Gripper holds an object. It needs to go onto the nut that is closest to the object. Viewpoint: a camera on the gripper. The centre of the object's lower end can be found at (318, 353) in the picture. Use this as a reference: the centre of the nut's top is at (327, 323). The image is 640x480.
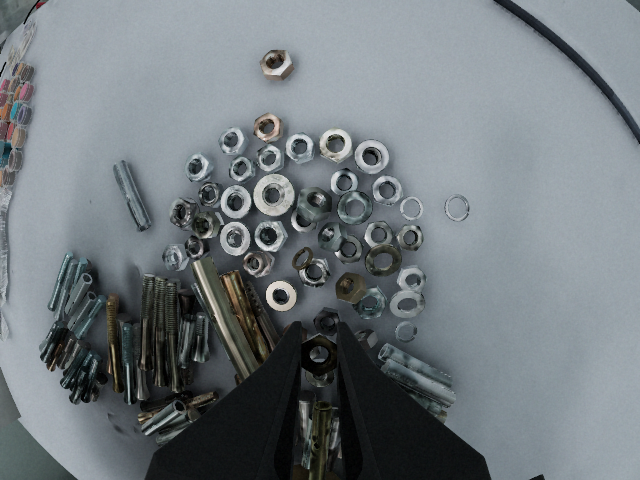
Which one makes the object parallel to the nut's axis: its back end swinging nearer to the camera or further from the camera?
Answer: Further
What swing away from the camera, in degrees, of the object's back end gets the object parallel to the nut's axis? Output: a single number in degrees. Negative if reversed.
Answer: +19
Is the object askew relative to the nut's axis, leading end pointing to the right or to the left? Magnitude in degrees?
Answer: 4° left
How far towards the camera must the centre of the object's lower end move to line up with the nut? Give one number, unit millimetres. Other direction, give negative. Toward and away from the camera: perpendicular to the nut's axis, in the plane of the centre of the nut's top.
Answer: +3.7
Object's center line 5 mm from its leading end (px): (319, 355)
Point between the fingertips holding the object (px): (319, 332)
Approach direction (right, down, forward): [0.13, -0.07, 0.99]
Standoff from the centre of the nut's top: 24.4 mm
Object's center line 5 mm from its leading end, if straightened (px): (317, 358)
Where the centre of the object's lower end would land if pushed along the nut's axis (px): (325, 330)
